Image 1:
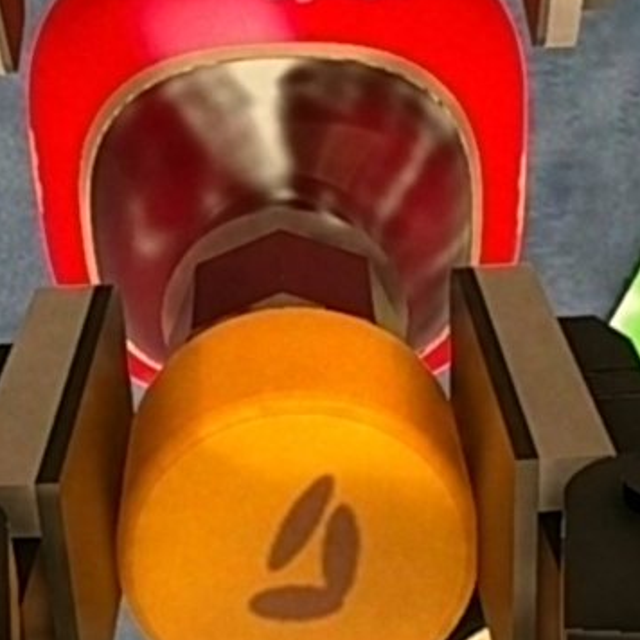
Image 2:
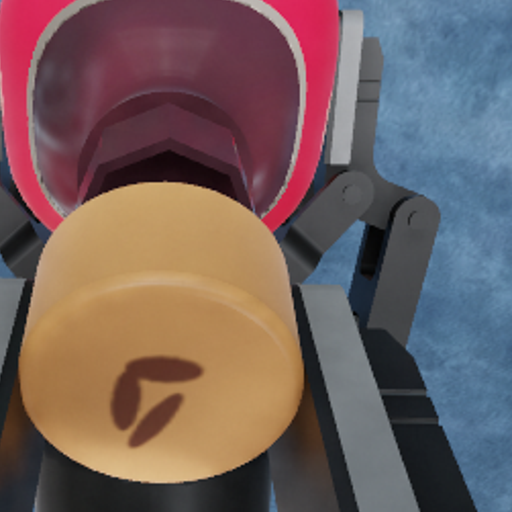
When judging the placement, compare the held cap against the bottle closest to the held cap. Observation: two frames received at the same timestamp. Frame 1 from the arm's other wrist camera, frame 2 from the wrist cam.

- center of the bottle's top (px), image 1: x=287, y=404
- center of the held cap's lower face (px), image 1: x=294, y=458
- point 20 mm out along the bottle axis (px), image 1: x=290, y=525
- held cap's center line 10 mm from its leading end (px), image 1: x=297, y=514
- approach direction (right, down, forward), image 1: [-0.04, -0.51, 0.86]
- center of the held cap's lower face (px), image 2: x=160, y=293
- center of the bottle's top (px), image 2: x=165, y=230
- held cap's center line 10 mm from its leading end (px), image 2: x=159, y=347
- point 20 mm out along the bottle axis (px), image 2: x=166, y=311
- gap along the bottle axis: 12.7 mm
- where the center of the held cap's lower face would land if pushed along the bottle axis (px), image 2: x=160, y=244
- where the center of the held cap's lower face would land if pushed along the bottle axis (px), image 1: x=292, y=386
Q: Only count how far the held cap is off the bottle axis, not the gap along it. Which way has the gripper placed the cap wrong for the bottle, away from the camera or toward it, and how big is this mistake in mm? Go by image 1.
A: Toward the camera, 2.1 mm.
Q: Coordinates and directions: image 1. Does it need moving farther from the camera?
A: Yes.
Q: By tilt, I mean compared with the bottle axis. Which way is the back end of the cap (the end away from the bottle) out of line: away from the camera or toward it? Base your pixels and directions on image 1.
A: Toward it
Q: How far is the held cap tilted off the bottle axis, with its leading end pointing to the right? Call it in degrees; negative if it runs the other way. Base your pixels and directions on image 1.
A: 0
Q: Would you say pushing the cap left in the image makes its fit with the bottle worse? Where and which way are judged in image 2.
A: Yes
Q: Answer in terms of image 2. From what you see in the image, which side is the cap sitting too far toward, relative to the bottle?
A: The left
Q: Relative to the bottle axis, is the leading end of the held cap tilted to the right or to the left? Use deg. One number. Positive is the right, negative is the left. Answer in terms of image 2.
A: 1
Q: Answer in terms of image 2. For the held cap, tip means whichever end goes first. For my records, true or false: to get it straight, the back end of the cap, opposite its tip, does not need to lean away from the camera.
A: True
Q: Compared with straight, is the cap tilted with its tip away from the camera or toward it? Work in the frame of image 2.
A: It's tilted with its tip toward the camera.
